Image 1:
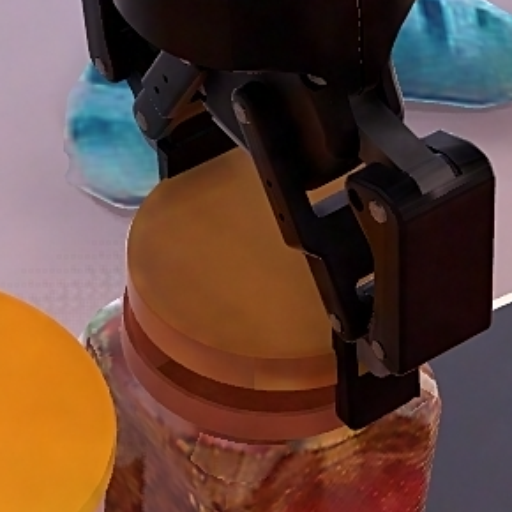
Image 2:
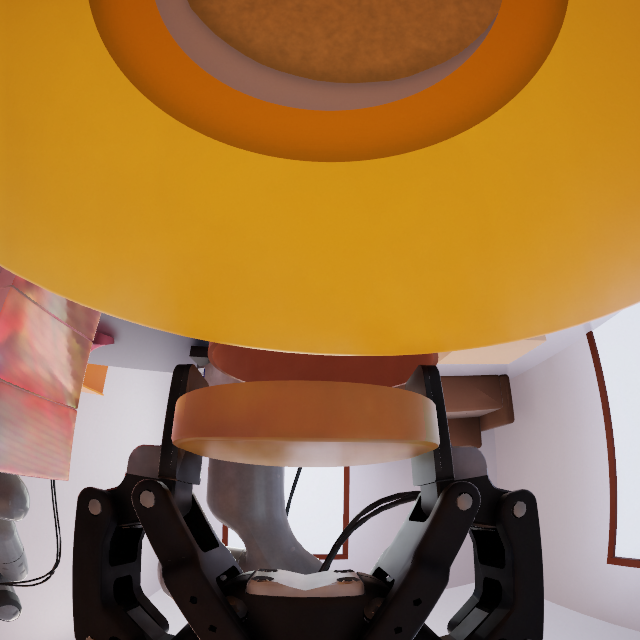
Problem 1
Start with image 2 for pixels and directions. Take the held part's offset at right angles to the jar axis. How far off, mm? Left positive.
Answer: 5 mm
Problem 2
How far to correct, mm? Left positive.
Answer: -5 mm
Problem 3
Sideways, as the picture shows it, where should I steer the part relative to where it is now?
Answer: Further right
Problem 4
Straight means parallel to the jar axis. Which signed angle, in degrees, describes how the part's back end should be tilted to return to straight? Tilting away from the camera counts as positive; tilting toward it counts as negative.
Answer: +5°
